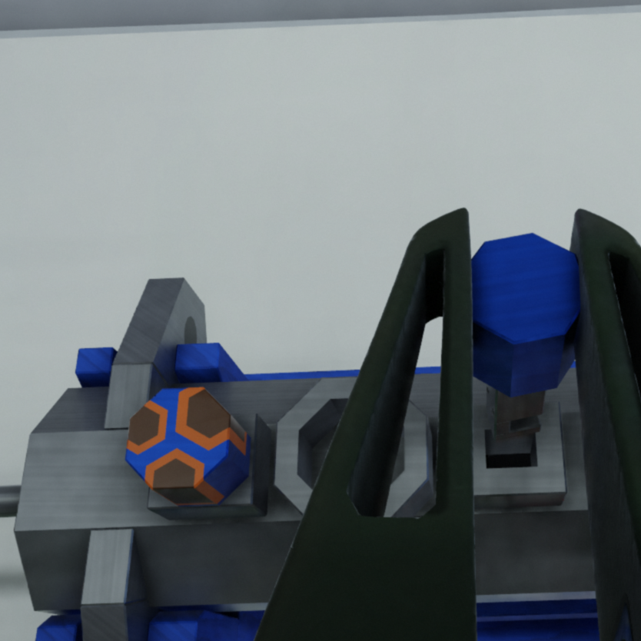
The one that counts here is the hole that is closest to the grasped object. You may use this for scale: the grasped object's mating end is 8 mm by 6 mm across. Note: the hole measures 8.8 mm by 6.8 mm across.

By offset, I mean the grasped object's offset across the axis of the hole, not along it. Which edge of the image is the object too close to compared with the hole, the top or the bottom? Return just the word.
top
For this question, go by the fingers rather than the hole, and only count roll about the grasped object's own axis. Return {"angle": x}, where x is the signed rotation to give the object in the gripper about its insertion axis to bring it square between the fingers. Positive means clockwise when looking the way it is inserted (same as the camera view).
{"angle": 13}
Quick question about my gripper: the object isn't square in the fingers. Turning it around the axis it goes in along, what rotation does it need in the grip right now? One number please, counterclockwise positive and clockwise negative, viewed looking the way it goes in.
-13°
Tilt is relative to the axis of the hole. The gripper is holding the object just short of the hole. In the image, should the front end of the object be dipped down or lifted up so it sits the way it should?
up
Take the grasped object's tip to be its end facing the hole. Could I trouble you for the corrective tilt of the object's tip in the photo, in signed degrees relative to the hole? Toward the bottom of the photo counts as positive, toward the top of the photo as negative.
-9°
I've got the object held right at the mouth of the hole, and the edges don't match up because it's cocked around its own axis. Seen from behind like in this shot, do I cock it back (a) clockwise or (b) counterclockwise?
a
